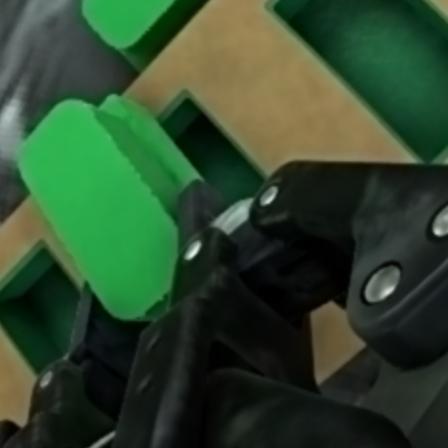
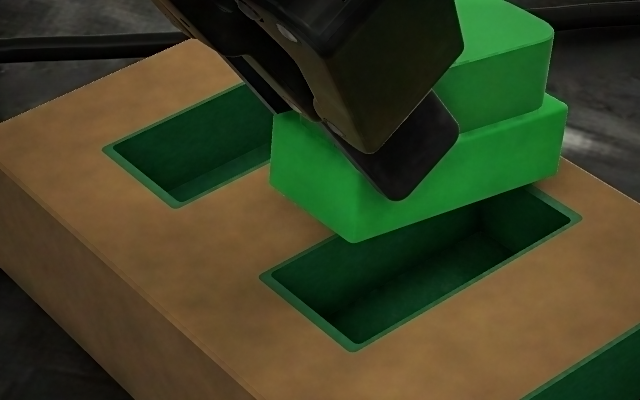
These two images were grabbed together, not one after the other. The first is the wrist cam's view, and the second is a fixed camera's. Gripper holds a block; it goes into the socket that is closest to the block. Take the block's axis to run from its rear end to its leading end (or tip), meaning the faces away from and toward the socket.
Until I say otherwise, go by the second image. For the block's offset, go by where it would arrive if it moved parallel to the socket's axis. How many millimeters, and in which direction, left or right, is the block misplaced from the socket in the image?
1 mm, left

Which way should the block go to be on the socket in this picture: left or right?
right

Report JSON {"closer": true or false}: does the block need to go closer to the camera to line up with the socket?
{"closer": true}

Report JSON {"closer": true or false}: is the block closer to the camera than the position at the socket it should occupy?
{"closer": false}

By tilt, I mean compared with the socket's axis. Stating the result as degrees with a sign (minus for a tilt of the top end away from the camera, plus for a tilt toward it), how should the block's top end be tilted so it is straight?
+7°

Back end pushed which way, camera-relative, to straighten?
Toward the camera.

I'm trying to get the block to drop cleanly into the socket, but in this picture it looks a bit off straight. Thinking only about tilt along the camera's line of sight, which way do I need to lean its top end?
Toward the camera

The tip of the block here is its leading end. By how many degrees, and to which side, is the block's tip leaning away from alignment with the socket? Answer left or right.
8 degrees, left

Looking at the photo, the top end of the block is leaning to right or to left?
right

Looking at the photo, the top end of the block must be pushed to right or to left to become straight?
left
